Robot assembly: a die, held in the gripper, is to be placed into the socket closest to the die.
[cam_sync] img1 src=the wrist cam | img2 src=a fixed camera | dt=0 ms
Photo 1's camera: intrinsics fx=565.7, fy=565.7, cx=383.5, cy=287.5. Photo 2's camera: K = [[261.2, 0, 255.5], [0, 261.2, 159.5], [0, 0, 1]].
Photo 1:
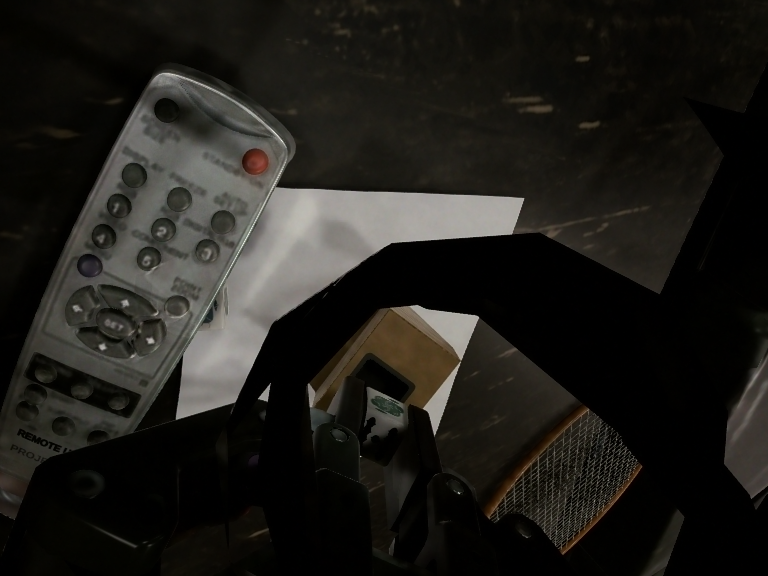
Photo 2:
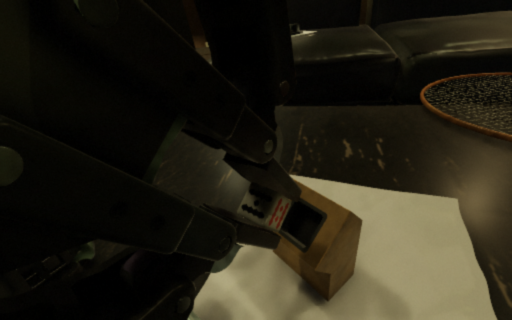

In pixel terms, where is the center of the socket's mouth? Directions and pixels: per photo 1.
(374, 392)
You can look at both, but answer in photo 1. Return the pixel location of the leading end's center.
(376, 413)
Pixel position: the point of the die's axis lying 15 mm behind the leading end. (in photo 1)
(376, 437)
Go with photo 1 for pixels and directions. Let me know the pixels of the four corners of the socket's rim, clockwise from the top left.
(369, 357), (410, 387), (379, 426), (338, 397)
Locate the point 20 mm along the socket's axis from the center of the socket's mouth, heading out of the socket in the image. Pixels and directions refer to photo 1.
(375, 411)
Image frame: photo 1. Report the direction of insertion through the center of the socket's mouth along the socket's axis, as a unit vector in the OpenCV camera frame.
[-0.03, -0.15, 0.99]
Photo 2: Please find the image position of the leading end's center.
(272, 211)
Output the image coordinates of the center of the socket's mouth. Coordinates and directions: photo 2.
(300, 222)
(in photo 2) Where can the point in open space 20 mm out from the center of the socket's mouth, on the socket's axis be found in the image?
(281, 214)
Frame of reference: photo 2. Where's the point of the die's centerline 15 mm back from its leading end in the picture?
(257, 202)
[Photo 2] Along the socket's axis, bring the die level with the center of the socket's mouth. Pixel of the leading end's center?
(297, 222)
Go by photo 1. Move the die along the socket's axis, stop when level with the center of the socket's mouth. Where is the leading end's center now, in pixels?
(375, 388)
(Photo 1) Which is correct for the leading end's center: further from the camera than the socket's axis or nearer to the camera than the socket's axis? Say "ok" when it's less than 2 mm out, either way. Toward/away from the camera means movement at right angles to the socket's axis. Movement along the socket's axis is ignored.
ok
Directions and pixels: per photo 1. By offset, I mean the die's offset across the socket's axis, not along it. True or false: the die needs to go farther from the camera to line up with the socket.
True
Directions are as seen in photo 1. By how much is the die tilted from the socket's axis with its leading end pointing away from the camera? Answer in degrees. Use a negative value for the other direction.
-6
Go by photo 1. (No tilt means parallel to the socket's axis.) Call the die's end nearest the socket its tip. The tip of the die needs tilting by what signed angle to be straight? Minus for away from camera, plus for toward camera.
-6°
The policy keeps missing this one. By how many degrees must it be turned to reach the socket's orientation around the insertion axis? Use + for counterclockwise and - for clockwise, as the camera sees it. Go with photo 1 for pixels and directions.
-9°
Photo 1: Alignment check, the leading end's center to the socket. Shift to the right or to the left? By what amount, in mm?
Left, 0.2 mm
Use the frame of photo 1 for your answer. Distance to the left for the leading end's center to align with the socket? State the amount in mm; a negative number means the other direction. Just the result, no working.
0.2
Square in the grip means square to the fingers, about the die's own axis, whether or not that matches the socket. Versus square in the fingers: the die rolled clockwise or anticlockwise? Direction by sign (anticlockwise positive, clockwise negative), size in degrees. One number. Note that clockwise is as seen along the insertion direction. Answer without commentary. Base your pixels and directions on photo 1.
-1
